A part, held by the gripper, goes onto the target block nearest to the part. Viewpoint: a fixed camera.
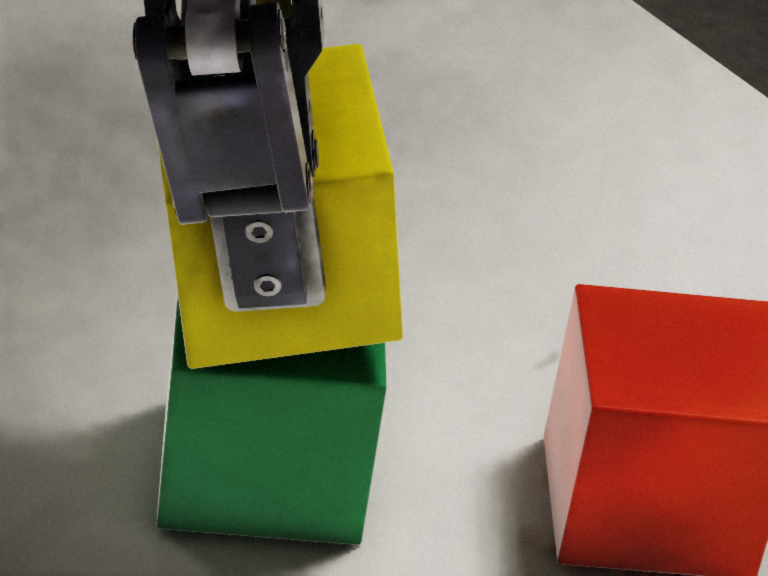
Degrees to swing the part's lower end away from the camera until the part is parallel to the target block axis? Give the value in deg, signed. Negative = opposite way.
-5
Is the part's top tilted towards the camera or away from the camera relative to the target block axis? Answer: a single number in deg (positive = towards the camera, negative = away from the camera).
5
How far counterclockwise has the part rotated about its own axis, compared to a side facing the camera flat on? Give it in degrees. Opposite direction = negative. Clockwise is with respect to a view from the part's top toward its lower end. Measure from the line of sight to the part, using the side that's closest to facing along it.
3
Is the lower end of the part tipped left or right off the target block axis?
Right
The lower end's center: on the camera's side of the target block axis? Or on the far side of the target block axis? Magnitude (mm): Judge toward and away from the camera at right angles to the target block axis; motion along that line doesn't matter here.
Far side, 0.2 mm
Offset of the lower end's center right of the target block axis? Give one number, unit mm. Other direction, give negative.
-0.2
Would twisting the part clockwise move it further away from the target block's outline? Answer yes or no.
No
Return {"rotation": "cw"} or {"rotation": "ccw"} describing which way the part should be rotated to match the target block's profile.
{"rotation": "cw"}
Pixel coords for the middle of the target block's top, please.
(281, 313)
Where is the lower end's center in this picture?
(283, 286)
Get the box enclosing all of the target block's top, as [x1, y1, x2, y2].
[170, 242, 388, 387]
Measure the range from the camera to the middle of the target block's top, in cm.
58.7 cm
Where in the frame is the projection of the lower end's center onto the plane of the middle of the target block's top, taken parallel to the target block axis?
(280, 312)
